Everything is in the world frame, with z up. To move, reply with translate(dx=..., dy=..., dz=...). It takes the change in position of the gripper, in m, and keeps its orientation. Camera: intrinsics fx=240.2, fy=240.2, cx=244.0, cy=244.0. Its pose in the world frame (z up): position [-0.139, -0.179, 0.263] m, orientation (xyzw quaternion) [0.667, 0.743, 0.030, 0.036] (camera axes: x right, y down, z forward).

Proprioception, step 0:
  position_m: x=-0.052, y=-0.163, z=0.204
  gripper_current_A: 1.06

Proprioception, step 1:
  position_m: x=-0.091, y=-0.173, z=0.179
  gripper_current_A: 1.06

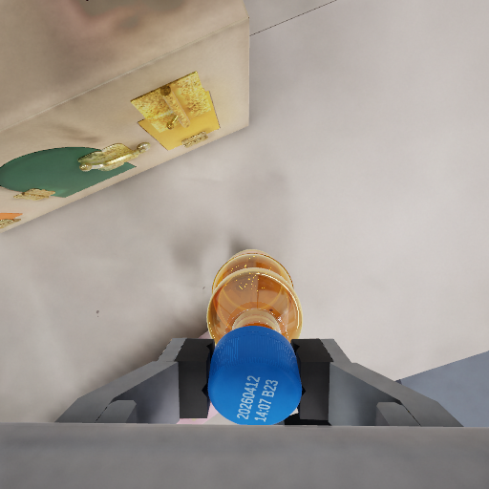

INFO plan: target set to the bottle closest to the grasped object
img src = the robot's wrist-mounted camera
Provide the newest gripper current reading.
1.06 A
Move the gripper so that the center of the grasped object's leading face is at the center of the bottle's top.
translate(dx=0.011, dy=0.003, dz=-0.032)
